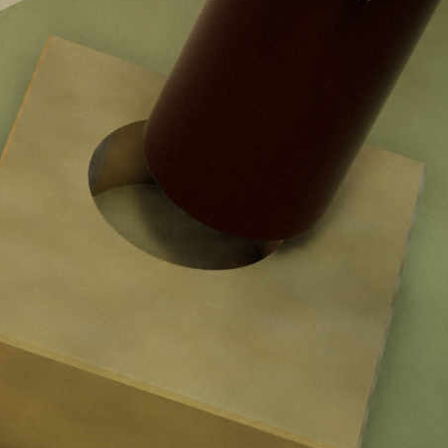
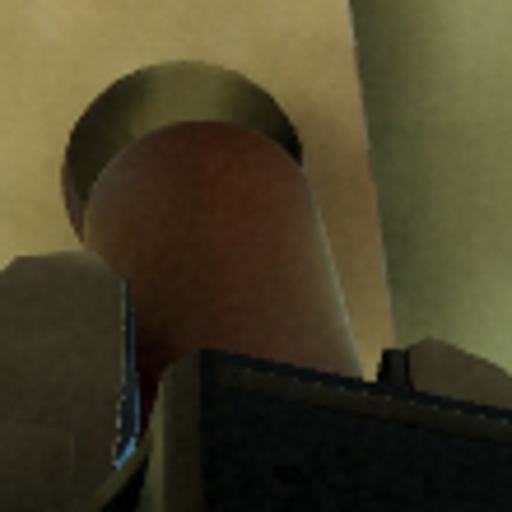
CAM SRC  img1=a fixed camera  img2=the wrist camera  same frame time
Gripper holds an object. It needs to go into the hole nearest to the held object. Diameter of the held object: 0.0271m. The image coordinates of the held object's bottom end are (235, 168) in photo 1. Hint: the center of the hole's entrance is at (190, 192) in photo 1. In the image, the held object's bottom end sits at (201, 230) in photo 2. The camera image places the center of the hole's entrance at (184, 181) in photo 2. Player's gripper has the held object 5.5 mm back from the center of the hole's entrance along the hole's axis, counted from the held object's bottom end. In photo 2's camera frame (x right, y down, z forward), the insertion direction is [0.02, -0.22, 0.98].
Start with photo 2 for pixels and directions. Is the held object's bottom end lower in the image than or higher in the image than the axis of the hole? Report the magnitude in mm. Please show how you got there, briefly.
Leading end at (201, 230), hole at (184, 181)
Gap along the axis ≈ 5.5 mm
Pushed straight in, it lands at (201, 217)
Its miss has a component of 36.5 px down in the image
Scale that way ≈ 8.3 px/mm
Offset = 36.5 / 8.3 = 4.4 mm
So: lower, 4.4 mm
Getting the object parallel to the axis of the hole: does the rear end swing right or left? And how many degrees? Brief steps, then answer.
Leading end at (201, 230)
30 mm back along its center line: (213, 335)
If it were straight, that would be at (201, 311)
The difference has a component of 11.6 px right
At about 9.99 px/mm, that's 11.6 / 9.99 = 1.2 mm
Its rear end leans asin(1.2 / 30) = 2° that way, so its leading end points left
So: left, 2°
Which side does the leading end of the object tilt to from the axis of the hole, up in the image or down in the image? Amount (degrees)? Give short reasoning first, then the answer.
Leading end at (201, 230)
30 mm back along its center line: (213, 335)
If it were straight, that would be at (201, 311)
The difference has a component of 23.7 px down in the image
At about 9.53 px/mm, that's 23.7 / 9.53 = 2.5 mm
Its rear end leans asin(2.5 / 30) = 5° that way, so its leading end points up in the image
So: up, 5°
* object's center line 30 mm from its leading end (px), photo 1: (316, 10)
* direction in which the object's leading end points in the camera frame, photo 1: [-0.37, 0.68, 0.64]
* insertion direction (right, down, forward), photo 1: [-0.28, 0.69, 0.66]
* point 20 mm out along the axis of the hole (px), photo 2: (182, 227)
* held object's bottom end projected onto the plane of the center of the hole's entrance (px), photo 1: (225, 197)
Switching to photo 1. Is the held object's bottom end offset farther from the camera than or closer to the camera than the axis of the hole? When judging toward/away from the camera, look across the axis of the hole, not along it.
farther
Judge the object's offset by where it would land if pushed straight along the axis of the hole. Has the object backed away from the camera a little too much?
Yes
